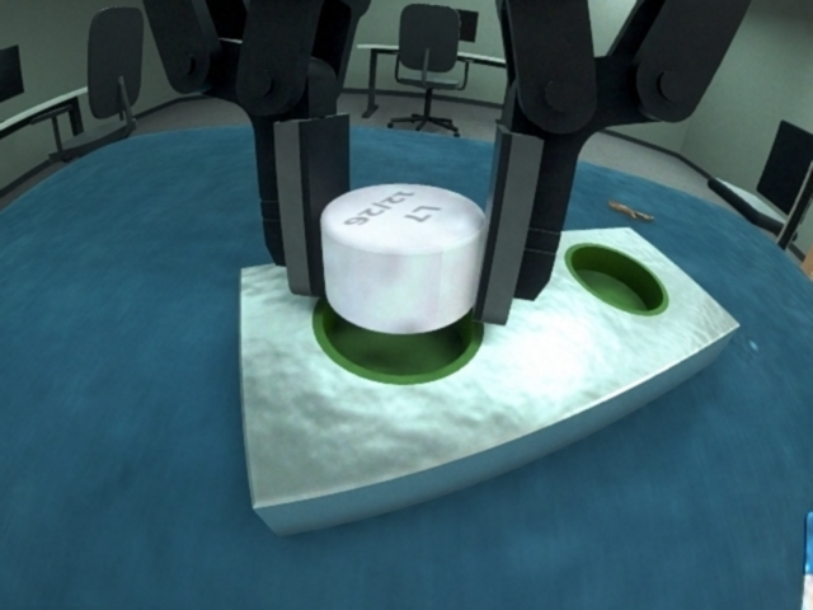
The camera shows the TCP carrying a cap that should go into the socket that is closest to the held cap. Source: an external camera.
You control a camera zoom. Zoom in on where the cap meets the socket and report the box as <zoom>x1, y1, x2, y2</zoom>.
<zoom>250, 170, 530, 450</zoom>
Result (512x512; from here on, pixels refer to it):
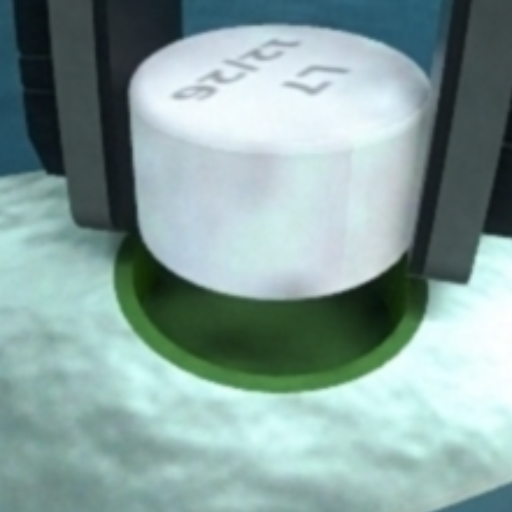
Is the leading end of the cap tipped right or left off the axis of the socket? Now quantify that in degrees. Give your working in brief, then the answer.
Leading end at [277, 209]
10 mm back along its center line: [278, 132]
If it were straight, that would be at [283, 135]
The difference has a component of 5.8 px left
At about 9.27 px/mm, that's 5.8 / 9.27 = 0.6 mm
Its upper end leans asin(0.6 / 10) = 3° that way, so its leading end points right
So: Right, 3°
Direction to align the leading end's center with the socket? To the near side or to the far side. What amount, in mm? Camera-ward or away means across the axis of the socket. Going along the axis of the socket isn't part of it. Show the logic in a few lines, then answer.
Leading end at [277, 209], socket at [272, 265]
Gap along the axis ≈ 8.5 mm
Pushed straight in, it lands at [272, 263]
Its miss has a component of 2.1 px to the far side
Scale that way ≈ 5.4 px/mm
Offset = 2.1 / 5.4 = 0.4 mm
So: Near side, 0.4 mm
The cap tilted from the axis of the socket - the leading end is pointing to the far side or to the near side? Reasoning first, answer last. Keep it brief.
Leading end at [277, 209]
10 mm back along its center line: [278, 132]
If it were straight, that would be at [283, 135]
The difference has a component of 2.8 px to the far side
At about 4.75 px/mm, that's 2.8 / 4.75 = 0.6 mm
Its upper end leans asin(0.6 / 10) = 3° that way, so its leading end points to the near side
So: Near side
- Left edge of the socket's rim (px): [134, 252]
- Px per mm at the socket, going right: 8.1
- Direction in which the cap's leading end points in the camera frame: [-0.02, 0.80, 0.60]
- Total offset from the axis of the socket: 0.4 mm
